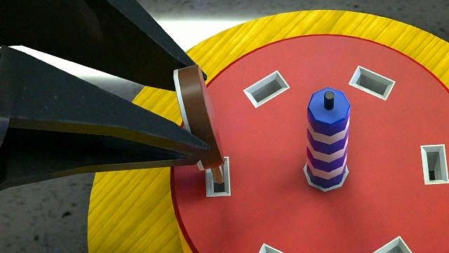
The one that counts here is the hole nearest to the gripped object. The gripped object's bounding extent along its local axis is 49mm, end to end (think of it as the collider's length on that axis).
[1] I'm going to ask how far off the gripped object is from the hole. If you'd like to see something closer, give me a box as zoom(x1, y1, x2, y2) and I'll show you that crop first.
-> zoom(160, 120, 270, 230)
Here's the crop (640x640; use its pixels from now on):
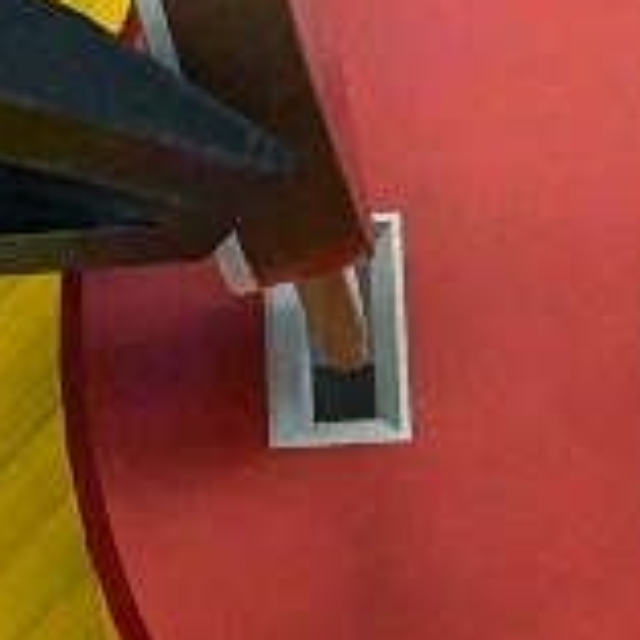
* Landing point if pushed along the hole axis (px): [345, 337]
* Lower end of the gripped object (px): [343, 319]
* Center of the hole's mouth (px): [335, 329]
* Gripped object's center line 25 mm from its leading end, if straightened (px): [321, 142]
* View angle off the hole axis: 22°
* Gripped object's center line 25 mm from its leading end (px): [253, 58]
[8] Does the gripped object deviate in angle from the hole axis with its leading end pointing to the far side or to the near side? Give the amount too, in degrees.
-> Near side, 14°
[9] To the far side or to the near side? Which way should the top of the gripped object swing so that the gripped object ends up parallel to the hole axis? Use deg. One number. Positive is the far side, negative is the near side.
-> -14
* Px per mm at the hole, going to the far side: 16.3
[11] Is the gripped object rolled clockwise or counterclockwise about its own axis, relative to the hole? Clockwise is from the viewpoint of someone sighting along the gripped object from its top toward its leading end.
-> Counterclockwise
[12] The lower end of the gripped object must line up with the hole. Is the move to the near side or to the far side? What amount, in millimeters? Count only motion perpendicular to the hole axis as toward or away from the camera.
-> Far side, 0.6 mm
